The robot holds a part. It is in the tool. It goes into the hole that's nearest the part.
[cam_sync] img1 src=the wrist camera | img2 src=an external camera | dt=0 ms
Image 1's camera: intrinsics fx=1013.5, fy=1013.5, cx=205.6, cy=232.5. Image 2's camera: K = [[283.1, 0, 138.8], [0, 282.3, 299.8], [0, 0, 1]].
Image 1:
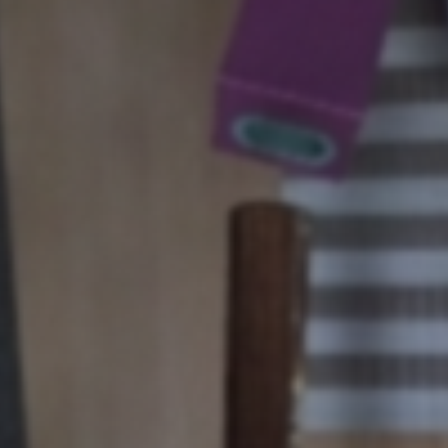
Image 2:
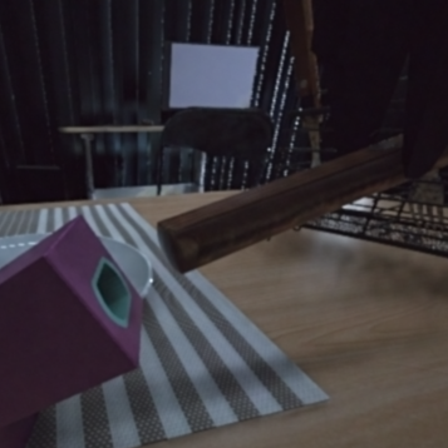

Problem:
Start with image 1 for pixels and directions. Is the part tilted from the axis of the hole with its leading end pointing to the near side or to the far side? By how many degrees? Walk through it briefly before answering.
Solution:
If it were straight, the part would be seen about 66° from end-on
It's seen about 81° from end-on
Its back end leans 81 - 66 = 15° to the far side, so its leading end points to the near side
So: 15° to the near side
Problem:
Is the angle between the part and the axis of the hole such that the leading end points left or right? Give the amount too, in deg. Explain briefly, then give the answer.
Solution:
Leading end at [270, 202]
50 mm back along its center line: [262, 421]
If it were straight, that would be at [212, 408]
The difference has a component of 53.0 px right
At about 4.56 px/mm, that's 53.0 / 4.56 = 11.6 mm
Its back end leans asin(11.6 / 50) = 13° that way, so its leading end points left
So: 13° left
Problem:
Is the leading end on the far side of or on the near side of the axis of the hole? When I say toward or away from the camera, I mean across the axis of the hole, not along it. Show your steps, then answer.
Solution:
Image 1: leading end at [270, 202], hole at [283, 140]
Image 2: leading end at [162, 249], hole at [114, 290]
Let g be the gap along the axis, d the offset away from image 1's camera, and s the offset to the right in image 1
s ≈ 1.0 mm
In image 1 it looks 14.4 mm out along the axis: 0.89 g + 0.45 d = 14.4
In image 2 it looks -3.2 mm across the axis (down is positive): 0.94 d - 0.34 s = -3.2
Solving: g = 17.7 mm, d = -3.0 mm
So: Near side
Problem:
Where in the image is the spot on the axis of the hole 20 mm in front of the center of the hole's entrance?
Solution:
[262, 214]
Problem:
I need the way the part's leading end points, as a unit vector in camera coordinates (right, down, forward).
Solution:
[0.05, -0.99, 0.13]
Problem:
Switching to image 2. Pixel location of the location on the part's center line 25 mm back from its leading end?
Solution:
[249, 216]
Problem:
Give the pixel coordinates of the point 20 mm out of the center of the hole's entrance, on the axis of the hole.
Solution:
[175, 256]
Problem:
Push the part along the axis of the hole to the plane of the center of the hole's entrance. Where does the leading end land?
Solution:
[108, 280]
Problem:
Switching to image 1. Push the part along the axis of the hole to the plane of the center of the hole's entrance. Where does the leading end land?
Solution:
[289, 136]
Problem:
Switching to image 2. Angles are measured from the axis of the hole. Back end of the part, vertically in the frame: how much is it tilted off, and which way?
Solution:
9°, down
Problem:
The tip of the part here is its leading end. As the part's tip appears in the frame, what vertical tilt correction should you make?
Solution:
Tip tilted down
